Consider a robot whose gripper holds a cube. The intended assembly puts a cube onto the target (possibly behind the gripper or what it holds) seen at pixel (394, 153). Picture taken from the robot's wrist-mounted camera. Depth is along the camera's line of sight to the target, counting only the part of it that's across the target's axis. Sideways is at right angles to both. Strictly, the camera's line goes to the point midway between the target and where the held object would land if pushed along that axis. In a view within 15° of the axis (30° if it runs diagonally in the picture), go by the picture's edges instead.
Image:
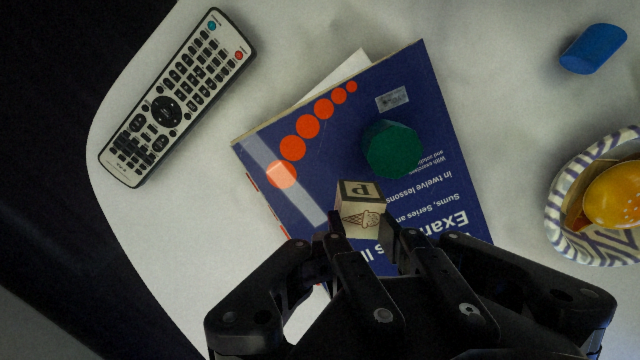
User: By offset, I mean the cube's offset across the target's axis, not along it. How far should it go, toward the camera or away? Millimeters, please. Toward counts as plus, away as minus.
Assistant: +18 mm
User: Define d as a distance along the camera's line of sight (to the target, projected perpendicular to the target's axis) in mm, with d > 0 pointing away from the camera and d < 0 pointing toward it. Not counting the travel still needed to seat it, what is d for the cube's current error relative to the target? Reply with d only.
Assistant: 18
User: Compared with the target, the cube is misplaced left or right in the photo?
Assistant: Left
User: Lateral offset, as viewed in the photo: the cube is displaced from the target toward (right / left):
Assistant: Left
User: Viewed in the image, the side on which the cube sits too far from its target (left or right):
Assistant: Left
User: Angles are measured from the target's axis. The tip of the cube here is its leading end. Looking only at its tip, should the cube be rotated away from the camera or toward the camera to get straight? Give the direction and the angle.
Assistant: Away from the camera, 8°
